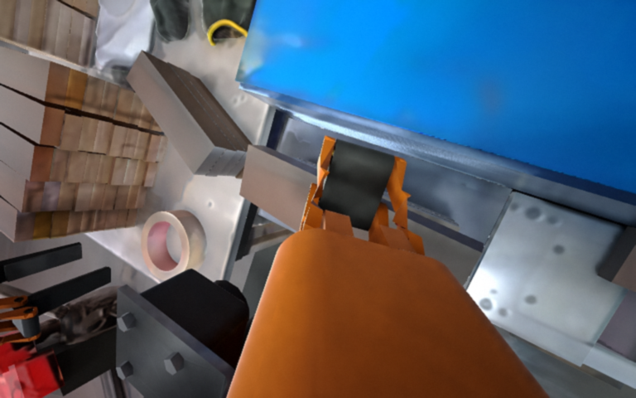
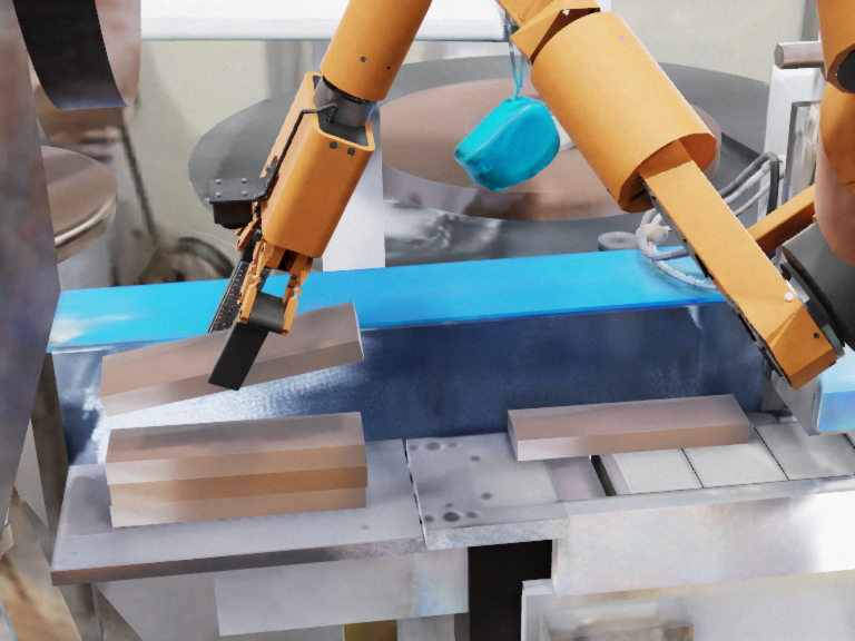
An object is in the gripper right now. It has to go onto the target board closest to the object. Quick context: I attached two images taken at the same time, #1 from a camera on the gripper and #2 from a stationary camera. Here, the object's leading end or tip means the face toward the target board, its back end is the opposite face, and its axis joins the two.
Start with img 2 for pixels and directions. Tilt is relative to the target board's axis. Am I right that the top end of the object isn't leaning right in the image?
Yes
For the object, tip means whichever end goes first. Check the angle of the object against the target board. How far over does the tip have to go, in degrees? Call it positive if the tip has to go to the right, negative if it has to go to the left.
-10.7°
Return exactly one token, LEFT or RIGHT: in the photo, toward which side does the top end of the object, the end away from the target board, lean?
LEFT
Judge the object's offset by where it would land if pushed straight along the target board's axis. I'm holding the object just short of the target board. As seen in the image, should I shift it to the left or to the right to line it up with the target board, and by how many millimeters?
To the left, 3.3 mm
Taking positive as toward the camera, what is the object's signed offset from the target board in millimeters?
-3.5 mm
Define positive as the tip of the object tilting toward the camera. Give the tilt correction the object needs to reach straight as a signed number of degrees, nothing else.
9.1
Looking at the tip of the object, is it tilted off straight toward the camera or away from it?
Away
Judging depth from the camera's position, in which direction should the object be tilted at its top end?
Away from the camera's position
